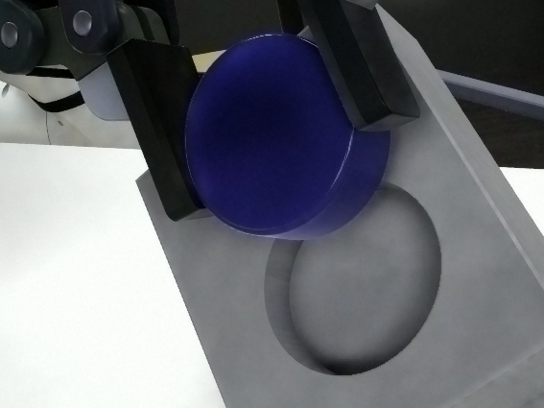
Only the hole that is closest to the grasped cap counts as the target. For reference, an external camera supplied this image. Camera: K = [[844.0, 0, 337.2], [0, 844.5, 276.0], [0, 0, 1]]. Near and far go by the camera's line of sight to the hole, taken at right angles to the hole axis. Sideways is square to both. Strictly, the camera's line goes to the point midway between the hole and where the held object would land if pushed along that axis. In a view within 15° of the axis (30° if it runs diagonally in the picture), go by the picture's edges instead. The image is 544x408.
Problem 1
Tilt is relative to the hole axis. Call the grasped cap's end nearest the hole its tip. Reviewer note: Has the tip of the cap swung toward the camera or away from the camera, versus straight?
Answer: The tip has swung 8.3° away from the camera.
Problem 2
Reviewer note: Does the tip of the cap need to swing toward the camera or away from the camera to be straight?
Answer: The tip needs to swing 8.3° toward the camera.
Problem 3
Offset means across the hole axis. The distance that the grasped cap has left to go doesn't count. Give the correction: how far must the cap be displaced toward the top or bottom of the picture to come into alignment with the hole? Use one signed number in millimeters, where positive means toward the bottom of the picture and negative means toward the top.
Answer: +21 mm
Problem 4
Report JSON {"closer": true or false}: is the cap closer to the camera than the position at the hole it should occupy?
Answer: {"closer": false}
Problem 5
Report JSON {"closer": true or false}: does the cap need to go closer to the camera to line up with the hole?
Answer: {"closer": true}
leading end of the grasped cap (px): (303, 145)
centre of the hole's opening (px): (347, 275)
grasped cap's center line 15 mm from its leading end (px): (266, 136)
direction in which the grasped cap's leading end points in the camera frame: [0.46, -0.02, 0.89]
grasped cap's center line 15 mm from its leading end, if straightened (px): (262, 122)
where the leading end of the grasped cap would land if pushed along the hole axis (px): (319, 154)
